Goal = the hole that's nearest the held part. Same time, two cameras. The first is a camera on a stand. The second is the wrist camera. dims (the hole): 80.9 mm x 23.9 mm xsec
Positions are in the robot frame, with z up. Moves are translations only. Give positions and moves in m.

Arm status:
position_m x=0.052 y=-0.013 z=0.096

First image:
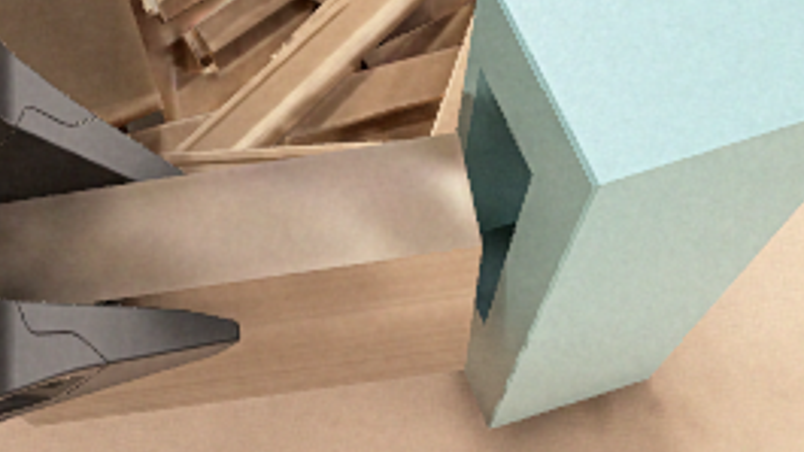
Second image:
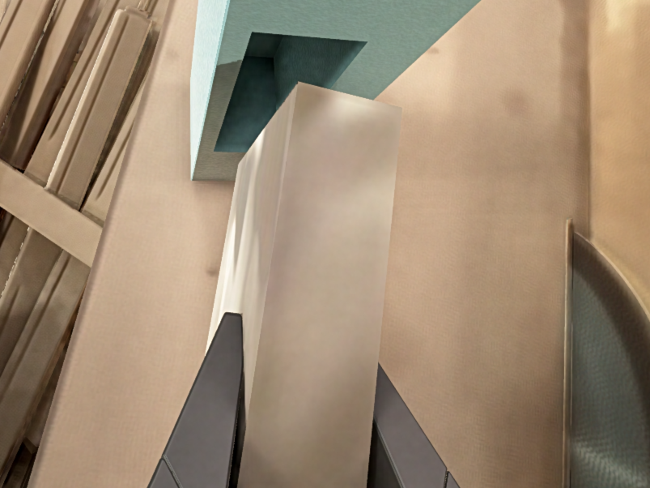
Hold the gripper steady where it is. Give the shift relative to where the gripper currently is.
x=0.000 y=0.000 z=0.000
